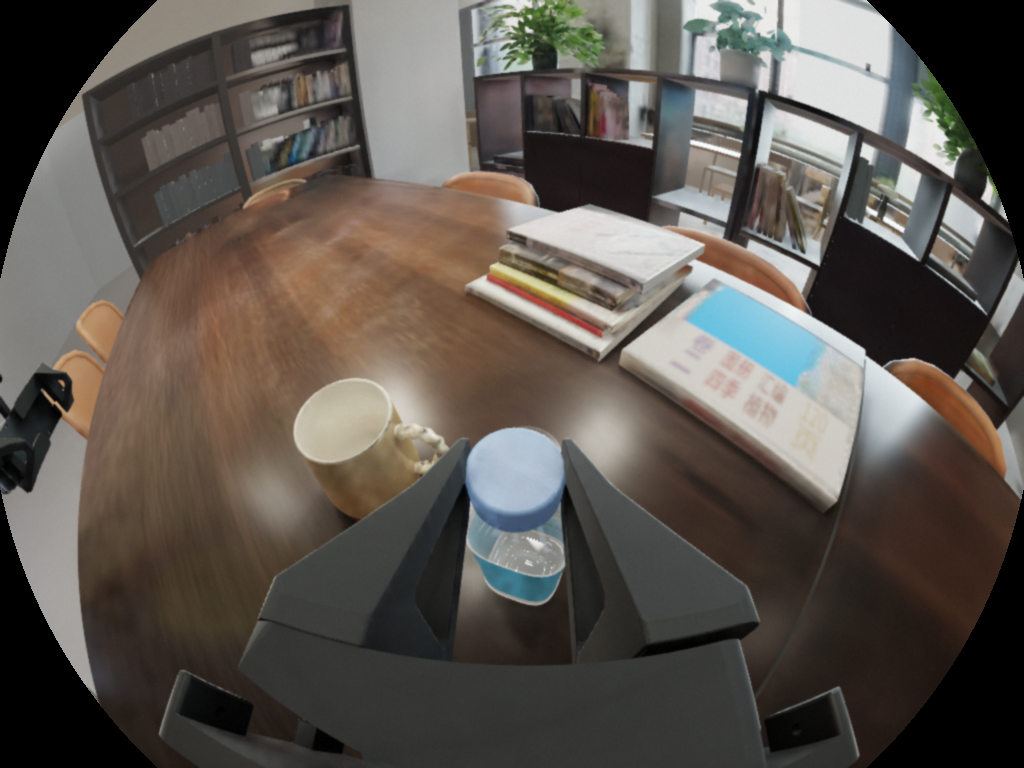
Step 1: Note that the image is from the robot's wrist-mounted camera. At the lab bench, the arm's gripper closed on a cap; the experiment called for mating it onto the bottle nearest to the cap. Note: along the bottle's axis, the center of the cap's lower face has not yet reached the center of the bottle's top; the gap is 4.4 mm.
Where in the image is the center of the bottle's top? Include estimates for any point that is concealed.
x=526, y=453

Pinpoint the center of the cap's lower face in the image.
x=515, y=489

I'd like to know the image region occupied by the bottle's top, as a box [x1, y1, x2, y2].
[489, 425, 562, 485]

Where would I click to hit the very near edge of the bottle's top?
x=527, y=485

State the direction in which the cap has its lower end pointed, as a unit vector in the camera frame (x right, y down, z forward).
[0.02, 0.65, 0.76]

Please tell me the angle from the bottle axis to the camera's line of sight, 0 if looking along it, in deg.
34

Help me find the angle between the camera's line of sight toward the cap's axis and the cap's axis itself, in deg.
24

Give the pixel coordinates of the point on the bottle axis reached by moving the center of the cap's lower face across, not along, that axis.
x=526, y=446

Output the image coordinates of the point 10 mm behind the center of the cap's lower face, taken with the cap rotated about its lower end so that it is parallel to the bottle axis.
x=514, y=474

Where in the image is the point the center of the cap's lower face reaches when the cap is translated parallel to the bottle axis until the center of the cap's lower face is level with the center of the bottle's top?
x=516, y=495

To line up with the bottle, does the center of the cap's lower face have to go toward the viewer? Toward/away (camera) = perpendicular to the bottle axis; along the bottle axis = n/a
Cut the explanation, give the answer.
No

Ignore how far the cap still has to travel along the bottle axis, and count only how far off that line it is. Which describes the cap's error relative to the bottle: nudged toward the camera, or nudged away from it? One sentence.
It's nudged toward the camera.

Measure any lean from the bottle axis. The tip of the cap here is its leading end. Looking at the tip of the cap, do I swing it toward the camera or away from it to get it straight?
Toward
